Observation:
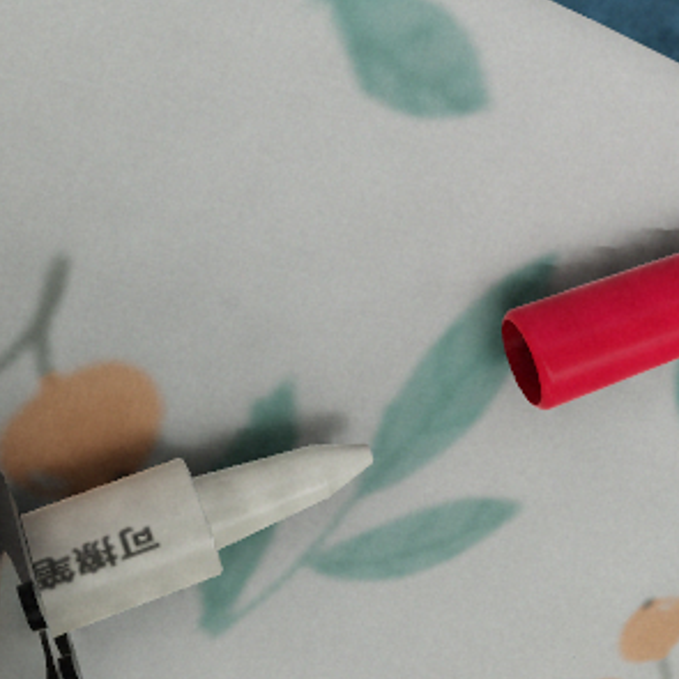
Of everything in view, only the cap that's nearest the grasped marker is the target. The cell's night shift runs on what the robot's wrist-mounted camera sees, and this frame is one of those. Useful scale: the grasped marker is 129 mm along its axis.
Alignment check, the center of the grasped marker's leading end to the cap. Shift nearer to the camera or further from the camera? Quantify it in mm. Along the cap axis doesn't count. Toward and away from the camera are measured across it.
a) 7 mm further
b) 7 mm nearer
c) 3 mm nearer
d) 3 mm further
b
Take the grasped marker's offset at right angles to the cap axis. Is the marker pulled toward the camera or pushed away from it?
pushed
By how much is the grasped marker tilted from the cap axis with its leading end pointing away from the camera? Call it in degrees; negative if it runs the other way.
3
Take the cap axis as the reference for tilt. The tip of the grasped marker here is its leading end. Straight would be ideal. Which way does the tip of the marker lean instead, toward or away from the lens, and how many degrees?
Away from the lens, 3°
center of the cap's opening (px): [521, 362]
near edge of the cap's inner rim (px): [533, 357]
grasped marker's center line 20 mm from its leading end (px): [241, 500]
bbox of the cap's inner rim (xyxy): [502, 319, 541, 405]
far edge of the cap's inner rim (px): [510, 367]
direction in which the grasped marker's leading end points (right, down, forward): [0.92, -0.33, 0.22]
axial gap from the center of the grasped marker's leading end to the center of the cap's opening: 25 mm
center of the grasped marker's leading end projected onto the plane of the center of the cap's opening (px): [521, 396]
